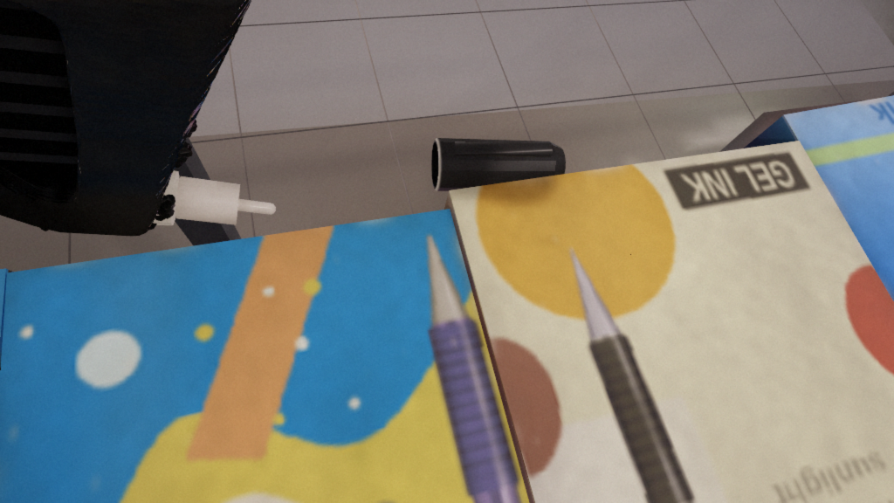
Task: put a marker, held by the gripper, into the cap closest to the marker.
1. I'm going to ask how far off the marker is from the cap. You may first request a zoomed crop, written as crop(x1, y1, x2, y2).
crop(60, 0, 510, 450)
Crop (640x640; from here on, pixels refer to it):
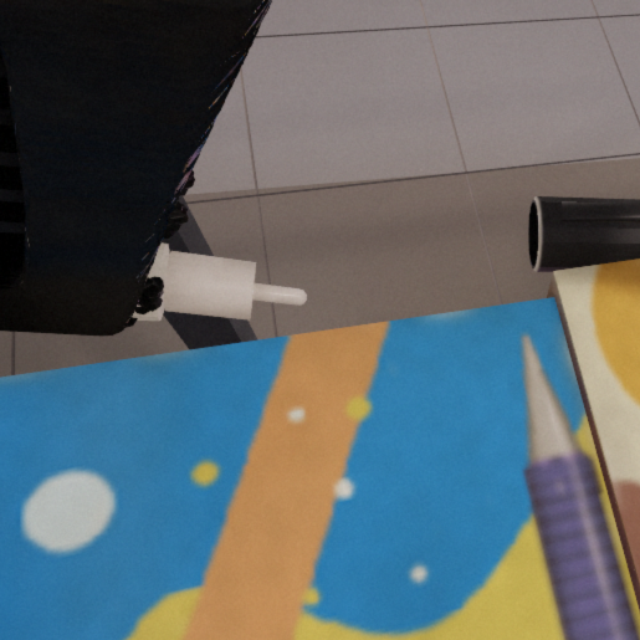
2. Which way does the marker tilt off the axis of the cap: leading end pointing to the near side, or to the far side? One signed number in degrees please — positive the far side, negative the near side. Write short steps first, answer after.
If it were straight, the marker would be seen about 99° from end-on
It's seen about 87° from end-on
Its tail end leans 99 - 87 = 12° to the near side, so its leading end points to the far side
=> 12
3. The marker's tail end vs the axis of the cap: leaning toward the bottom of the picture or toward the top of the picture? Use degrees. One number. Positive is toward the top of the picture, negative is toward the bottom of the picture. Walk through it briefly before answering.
Leading end at (306, 298)
10 mm back along its center line: (223, 287)
If it were straight, that would be at (226, 298)
The difference has a component of 11.5 px toward the top of the picture
At about 7.88 px/mm, that's 11.5 / 7.88 = 1.5 mm
Its tail end leans asin(1.5 / 10) = 9° that way, so its leading end points toward the bottom of the picture
=> 9
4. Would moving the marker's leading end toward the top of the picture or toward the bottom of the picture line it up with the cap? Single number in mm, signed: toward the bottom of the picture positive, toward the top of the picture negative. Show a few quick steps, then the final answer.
Leading end at (306, 298), cap at (533, 234)
Gap along the axis ≈ 30.2 mm
Pushed straight in, it lands at (534, 296)
Its miss has a component of 61.9 px toward the bottom of the picture
Scale that way ≈ 7.28 px/mm
Offset = 61.9 / 7.28 = 8.5 mm
=> -8.5
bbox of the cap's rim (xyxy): [528, 201, 538, 266]
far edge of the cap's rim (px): (528, 235)
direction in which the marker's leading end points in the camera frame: [0.92, 0.10, 0.38]
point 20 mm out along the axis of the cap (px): (384, 233)
